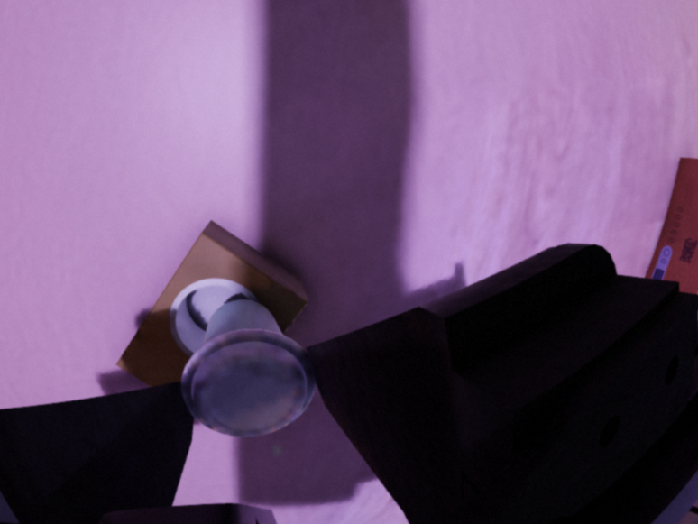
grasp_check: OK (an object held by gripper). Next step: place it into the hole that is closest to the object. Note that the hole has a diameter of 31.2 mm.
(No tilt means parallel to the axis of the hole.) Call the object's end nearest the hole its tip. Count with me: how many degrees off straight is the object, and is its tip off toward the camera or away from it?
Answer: 2 degrees, toward the camera.
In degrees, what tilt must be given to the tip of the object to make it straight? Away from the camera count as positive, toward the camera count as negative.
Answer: +2°
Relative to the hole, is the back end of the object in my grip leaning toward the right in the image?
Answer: Yes
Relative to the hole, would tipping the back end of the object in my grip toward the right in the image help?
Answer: No
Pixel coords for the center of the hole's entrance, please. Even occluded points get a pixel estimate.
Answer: (217, 324)
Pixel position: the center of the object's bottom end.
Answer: (241, 328)
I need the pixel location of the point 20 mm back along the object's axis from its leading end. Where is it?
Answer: (245, 357)
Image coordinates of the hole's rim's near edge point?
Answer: (223, 285)
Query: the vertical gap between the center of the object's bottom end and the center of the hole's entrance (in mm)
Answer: 1
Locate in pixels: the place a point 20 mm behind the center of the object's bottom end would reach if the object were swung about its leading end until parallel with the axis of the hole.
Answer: (238, 354)
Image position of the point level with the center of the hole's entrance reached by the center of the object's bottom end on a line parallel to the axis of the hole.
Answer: (241, 326)
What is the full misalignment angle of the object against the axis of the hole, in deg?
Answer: 7
